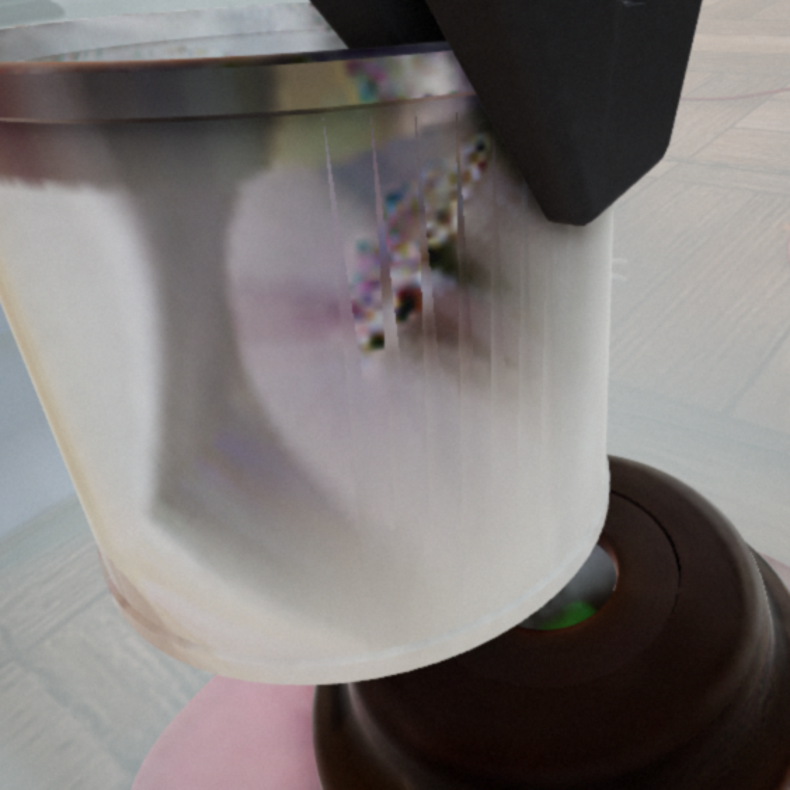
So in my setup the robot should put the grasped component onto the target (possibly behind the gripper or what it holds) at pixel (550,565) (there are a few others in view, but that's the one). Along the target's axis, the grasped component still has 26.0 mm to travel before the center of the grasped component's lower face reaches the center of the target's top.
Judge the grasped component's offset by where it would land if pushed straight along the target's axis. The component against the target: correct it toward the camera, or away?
away
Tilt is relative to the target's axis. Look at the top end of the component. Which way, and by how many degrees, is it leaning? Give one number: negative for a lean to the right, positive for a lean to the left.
-6°
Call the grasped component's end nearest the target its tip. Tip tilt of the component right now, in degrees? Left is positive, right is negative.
+6°
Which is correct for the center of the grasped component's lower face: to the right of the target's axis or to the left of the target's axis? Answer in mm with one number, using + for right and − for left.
-23.0
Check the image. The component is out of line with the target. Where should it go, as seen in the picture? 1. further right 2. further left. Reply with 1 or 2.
1
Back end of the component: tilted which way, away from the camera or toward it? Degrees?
Away from the camera, 4°
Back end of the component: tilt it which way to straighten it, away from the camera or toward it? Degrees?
Toward the camera, 4°
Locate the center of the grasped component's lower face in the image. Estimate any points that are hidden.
(367, 483)
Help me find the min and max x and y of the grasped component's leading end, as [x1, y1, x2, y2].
[104, 367, 608, 684]
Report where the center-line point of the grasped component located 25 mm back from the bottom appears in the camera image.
(339, 308)
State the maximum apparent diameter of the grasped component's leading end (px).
510 px
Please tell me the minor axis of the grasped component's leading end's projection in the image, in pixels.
305 px
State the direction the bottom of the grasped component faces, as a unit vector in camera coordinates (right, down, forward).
[0.03, 0.87, 0.50]
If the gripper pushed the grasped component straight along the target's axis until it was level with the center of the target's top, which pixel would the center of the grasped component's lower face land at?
(405, 610)
